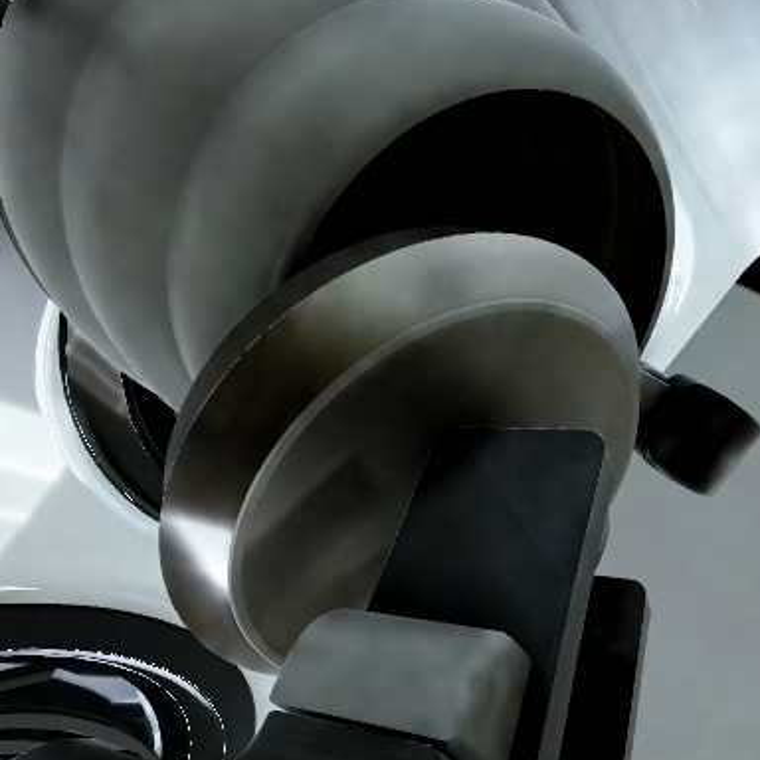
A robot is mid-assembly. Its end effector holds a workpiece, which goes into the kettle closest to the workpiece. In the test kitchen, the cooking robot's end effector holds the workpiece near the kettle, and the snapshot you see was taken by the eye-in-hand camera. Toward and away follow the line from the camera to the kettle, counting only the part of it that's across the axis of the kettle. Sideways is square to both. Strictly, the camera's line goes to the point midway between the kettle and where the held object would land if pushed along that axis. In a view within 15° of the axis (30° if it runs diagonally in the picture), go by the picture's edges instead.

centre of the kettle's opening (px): (501, 327)
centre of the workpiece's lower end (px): (415, 448)
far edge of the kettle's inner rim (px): (583, 426)
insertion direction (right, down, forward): [-0.56, -0.50, 0.66]
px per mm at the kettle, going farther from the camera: 4.1
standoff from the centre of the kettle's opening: 5.5 mm
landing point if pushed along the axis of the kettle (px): (400, 431)
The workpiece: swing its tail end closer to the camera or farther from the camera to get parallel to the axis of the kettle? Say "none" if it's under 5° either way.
none
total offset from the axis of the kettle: 25.7 mm
